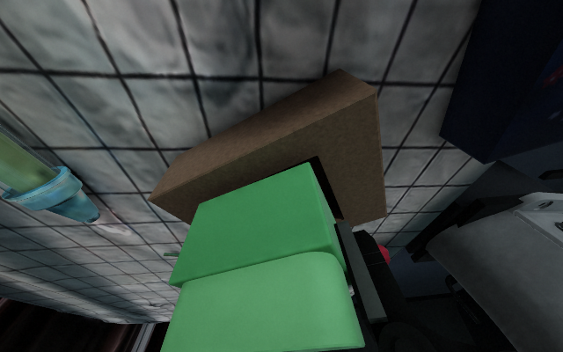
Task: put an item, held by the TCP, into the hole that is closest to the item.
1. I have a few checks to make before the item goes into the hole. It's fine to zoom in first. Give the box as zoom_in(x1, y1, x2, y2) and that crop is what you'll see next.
zoom_in(120, 12, 460, 352)
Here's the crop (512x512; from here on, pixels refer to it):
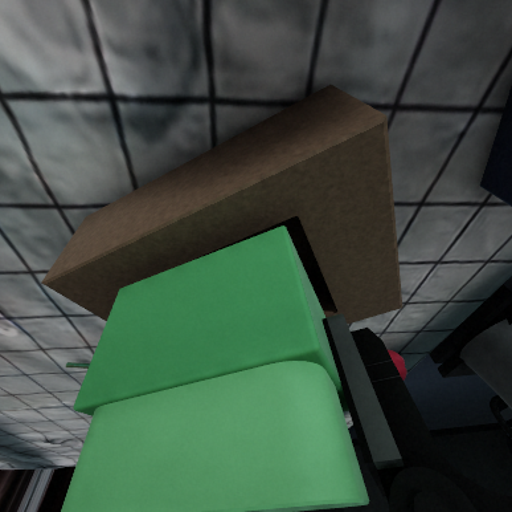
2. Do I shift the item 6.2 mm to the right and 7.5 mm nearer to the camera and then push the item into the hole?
Not yet. That move goes the wrong way. Shift the item 6.2 mm to the right and 7.5 mm further from the camera. Then push it straight in.
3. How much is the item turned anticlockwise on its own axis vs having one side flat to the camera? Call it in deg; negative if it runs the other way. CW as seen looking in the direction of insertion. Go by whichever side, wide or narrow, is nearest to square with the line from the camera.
24.9
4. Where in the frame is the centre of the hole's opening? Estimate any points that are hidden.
[249, 299]
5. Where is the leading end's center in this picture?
[235, 307]
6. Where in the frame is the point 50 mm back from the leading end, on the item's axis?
[241, 475]
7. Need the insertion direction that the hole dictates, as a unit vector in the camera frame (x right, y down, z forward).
[-0.07, -0.67, 0.74]
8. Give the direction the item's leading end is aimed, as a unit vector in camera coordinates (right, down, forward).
[-0.05, -0.67, 0.74]
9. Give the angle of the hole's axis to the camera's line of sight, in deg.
54.0 degrees
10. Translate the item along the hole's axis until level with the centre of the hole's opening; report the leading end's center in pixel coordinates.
[234, 290]
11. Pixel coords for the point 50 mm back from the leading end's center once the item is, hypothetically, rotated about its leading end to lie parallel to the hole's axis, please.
[246, 475]
